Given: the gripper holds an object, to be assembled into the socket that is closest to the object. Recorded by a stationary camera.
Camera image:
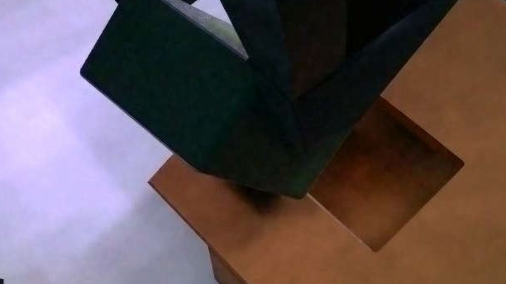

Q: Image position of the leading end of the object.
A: (271,112)

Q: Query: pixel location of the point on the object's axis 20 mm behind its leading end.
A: (212,89)

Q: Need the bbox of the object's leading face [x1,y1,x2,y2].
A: [188, 28, 366, 204]

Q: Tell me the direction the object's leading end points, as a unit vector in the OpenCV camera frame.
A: [0.73, 0.17, 0.67]

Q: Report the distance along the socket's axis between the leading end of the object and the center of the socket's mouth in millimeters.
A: 13.2 mm

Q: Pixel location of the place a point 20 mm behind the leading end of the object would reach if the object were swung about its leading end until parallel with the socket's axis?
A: (229,74)

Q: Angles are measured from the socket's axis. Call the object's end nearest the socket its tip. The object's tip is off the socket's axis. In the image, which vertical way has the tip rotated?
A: Up

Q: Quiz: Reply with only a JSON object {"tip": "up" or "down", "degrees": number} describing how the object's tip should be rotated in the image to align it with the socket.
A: {"tip": "down", "degrees": 5}

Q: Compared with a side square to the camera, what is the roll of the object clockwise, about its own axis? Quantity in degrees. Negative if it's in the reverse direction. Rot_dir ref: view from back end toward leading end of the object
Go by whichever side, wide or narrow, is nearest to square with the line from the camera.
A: 12

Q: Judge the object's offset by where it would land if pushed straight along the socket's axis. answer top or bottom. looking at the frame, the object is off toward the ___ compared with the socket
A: top

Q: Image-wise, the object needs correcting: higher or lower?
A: Lower

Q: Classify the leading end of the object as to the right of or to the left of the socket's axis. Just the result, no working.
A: left

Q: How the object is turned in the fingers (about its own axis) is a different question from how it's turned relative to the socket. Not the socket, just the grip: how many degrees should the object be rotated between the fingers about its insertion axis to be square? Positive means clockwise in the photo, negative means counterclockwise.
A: 4°

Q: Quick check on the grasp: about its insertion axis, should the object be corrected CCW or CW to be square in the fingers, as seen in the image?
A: CW

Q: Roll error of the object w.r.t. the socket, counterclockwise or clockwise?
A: counterclockwise

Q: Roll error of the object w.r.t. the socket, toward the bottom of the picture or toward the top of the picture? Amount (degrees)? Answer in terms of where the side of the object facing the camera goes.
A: up, 4°
